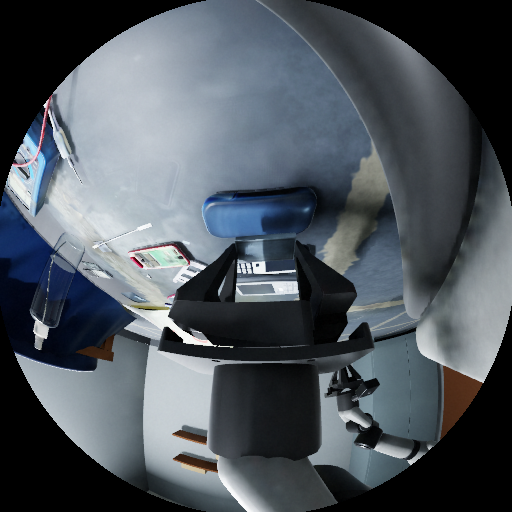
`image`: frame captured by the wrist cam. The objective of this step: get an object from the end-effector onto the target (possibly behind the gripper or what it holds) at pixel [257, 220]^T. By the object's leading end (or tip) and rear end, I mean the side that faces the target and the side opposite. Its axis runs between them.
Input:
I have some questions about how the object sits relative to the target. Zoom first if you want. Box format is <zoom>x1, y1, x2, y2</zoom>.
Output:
<zoom>140, 110, 390, 360</zoom>
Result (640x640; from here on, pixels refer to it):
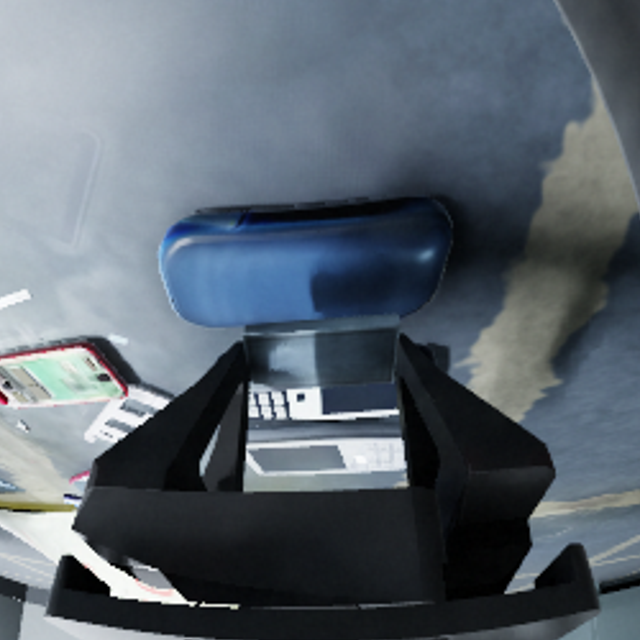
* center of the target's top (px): (301,283)
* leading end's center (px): (320,349)
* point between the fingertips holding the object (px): (320,350)
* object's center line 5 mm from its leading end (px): (320,360)
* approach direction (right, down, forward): [0.03, -0.83, 0.56]
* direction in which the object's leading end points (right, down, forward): [0.03, -0.76, 0.64]
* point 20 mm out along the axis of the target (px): (299,322)
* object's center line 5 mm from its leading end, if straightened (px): (320,361)
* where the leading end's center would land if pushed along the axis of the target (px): (319,284)

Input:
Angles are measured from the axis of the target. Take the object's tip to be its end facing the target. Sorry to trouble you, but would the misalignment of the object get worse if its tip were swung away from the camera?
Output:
Yes

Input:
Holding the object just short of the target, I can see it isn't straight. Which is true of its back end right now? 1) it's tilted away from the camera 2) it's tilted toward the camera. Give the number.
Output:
2

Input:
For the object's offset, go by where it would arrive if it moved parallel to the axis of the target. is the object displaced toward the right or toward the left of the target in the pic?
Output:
toward the right

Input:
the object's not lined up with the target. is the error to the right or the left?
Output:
to the right

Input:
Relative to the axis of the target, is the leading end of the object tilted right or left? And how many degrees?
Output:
0 degrees
